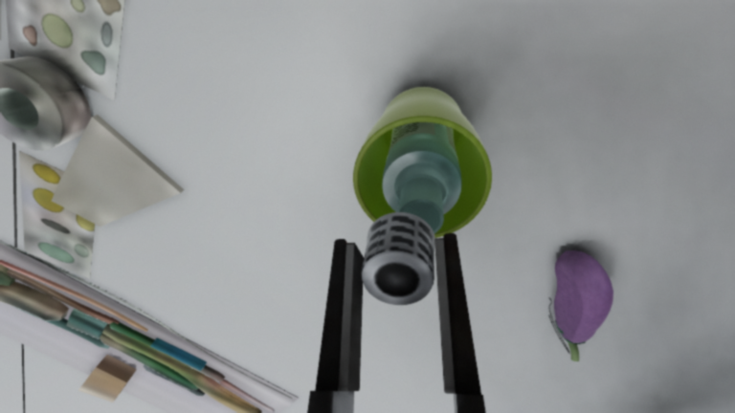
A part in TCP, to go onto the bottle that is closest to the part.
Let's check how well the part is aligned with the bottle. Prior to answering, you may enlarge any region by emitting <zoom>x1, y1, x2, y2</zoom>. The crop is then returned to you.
<zoom>320, 170, 450, 300</zoom>
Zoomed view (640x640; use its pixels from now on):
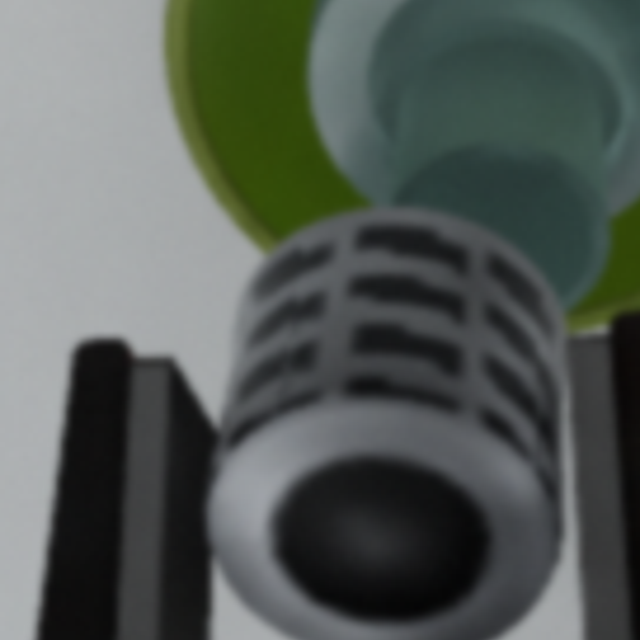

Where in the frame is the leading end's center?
(398, 349)

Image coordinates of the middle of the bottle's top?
(496, 239)

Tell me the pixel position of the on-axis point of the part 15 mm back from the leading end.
(387, 467)

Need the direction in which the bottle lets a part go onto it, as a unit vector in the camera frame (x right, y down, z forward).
[0.13, -0.51, 0.85]

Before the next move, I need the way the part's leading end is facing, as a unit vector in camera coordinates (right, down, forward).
[0.14, -0.50, 0.85]

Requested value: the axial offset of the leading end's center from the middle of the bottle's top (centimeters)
1.7

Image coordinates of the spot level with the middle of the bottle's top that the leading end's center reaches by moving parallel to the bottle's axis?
(408, 235)

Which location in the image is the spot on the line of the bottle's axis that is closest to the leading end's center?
(496, 355)

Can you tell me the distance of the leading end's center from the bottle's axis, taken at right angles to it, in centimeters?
0.8
